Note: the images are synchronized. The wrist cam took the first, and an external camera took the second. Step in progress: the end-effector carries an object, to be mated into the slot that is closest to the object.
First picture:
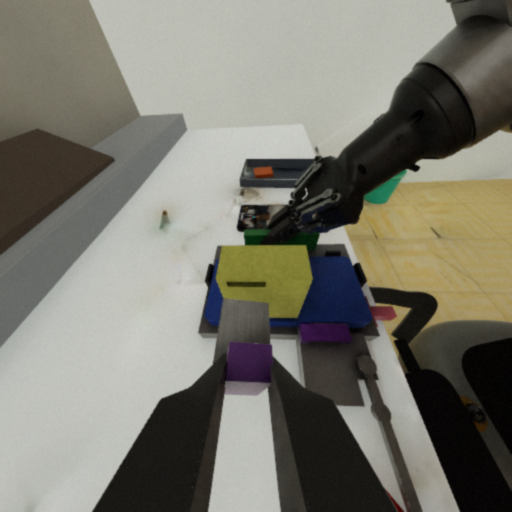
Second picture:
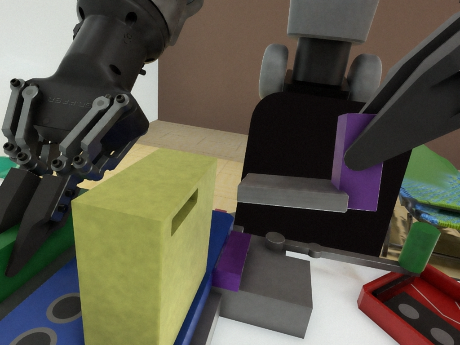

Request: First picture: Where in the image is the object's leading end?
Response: (245, 302)

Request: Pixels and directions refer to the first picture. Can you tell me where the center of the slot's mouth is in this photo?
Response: (246, 284)

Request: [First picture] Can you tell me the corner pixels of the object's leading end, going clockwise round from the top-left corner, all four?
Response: (223, 297), (268, 302), (266, 306), (222, 302)

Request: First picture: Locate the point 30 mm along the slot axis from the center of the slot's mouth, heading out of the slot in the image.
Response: (243, 326)

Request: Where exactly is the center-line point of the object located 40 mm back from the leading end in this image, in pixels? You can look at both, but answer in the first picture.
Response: (241, 382)

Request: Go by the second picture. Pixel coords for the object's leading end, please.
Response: (242, 185)

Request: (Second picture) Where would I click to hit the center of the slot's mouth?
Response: (186, 209)

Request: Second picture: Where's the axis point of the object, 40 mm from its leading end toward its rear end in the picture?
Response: (358, 196)

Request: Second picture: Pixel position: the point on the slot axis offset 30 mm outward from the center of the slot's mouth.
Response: (262, 226)

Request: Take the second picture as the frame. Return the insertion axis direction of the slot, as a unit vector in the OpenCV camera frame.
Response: [-0.97, -0.18, 0.16]

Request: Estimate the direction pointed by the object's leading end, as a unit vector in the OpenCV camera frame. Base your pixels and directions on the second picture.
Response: [-0.98, -0.08, 0.17]

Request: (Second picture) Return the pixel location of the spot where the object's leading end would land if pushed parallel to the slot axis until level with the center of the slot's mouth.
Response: (190, 175)

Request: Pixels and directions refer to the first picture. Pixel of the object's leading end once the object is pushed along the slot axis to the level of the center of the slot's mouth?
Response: (247, 274)

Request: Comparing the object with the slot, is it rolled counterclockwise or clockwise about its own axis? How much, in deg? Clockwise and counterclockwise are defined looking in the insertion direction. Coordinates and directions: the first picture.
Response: Clockwise, 12°

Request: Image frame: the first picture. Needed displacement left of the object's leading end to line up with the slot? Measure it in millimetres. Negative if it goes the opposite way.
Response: 0.4

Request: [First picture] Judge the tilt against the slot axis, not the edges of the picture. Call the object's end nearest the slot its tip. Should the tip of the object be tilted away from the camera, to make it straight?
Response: No

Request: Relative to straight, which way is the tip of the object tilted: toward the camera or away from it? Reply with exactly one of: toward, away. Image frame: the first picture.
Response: away

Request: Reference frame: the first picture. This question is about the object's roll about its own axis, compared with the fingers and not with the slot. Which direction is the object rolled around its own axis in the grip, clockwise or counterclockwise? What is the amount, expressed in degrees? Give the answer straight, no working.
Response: Clockwise, 7°

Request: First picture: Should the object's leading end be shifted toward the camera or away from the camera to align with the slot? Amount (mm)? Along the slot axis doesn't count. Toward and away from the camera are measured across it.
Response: Away, 13.9 mm

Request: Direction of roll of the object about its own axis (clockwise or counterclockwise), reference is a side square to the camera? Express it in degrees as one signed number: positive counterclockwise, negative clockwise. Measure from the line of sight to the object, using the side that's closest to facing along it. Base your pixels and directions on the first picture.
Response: -6

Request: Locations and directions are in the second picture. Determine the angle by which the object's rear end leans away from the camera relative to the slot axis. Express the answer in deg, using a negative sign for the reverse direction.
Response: -1

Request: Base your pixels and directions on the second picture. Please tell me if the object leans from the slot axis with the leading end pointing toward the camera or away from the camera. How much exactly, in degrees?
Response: Away, 1°

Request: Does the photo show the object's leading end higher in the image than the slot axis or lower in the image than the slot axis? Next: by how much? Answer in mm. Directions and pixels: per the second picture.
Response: Higher, 13.1 mm
